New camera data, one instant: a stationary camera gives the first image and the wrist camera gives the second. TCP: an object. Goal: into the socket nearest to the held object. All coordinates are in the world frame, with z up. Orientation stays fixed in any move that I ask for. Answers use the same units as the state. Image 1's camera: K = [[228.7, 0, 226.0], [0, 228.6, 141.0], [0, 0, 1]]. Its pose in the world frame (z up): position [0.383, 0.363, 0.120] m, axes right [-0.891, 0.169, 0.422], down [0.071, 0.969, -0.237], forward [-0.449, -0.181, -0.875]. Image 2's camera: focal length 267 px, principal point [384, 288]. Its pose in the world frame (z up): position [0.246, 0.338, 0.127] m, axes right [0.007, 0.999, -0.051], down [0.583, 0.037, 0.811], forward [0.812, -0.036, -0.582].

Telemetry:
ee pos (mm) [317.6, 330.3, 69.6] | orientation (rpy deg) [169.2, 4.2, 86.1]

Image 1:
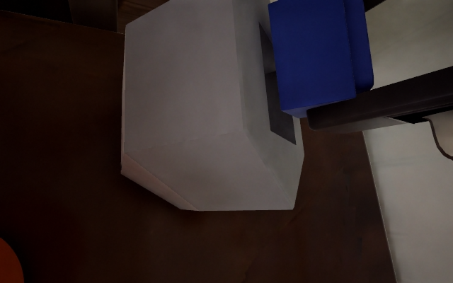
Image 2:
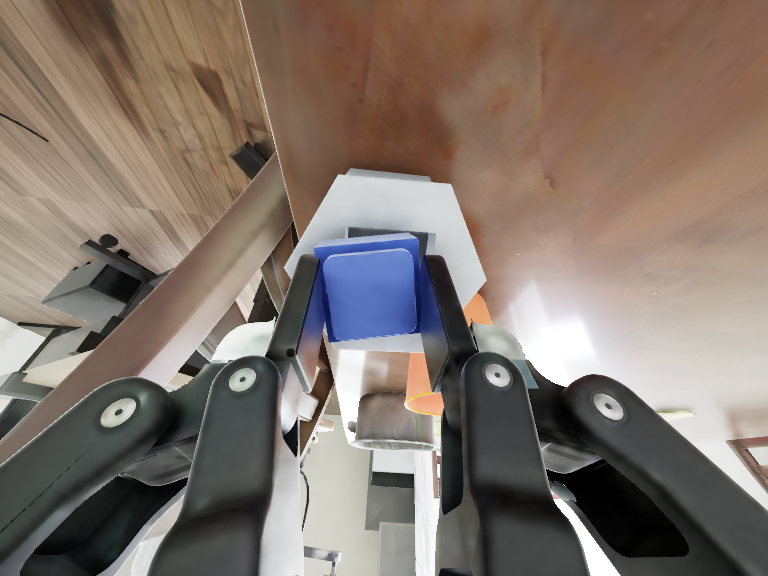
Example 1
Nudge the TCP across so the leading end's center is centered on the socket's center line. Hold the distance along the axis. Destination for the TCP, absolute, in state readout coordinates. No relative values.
[317.3, 337.1, 68.7]
